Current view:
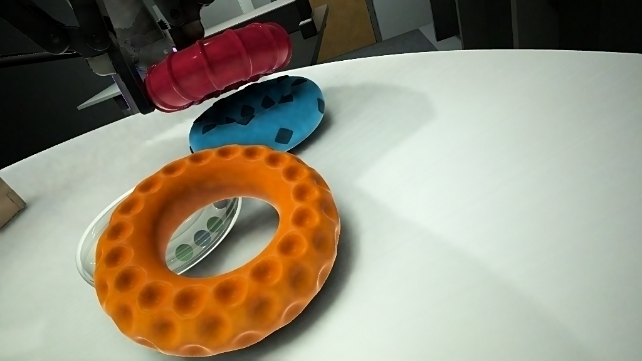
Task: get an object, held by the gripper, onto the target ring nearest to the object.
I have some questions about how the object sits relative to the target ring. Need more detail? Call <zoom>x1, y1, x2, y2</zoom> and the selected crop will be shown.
<zoom>110, 0, 310, 200</zoom>
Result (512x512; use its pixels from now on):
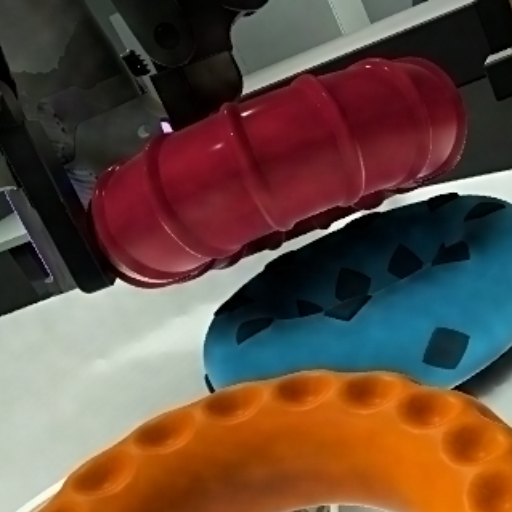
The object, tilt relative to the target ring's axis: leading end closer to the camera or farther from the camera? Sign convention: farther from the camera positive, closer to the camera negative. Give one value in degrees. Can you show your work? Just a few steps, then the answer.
If it were straight, the object would be seen about 77° from end-on
It's seen about 93° from end-on
Its rear end leans 93 - 77 = 16° farther from the camera, so its leading end points closer to the camera
Answer: -16
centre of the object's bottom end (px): (309, 229)
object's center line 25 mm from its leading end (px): (265, 133)
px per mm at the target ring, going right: 3.8
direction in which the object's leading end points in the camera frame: [0.37, 0.89, 0.27]
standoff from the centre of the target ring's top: 11.2 mm
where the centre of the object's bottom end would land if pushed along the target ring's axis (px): (328, 269)
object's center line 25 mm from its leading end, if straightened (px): (262, 133)
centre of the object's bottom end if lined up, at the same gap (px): (336, 215)
